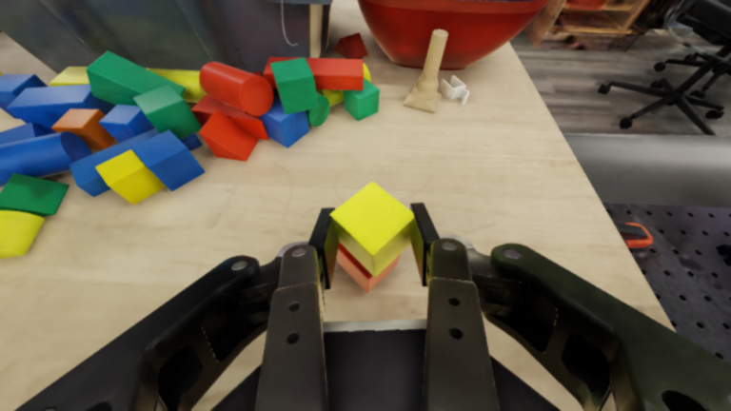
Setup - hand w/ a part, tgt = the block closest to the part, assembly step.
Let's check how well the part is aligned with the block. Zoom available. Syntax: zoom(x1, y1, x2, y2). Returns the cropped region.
zoom(310, 180, 440, 310)
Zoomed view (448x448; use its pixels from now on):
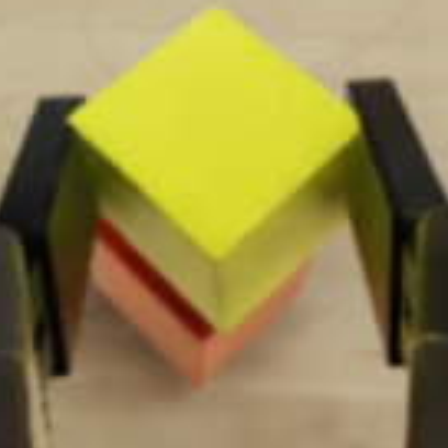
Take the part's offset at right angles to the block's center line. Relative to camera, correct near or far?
Far
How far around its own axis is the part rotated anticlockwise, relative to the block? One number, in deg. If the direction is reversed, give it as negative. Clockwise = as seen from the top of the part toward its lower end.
-1
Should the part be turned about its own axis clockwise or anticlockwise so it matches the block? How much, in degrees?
1° anticlockwise
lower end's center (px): (222, 213)
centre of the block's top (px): (202, 222)
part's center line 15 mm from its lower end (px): (219, 169)
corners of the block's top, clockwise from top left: (79, 218), (202, 118), (325, 227), (202, 344)
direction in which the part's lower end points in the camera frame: [0.07, 0.56, 0.83]
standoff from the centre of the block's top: 8.1 mm
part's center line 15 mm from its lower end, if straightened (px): (228, 169)
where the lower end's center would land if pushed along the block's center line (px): (220, 234)
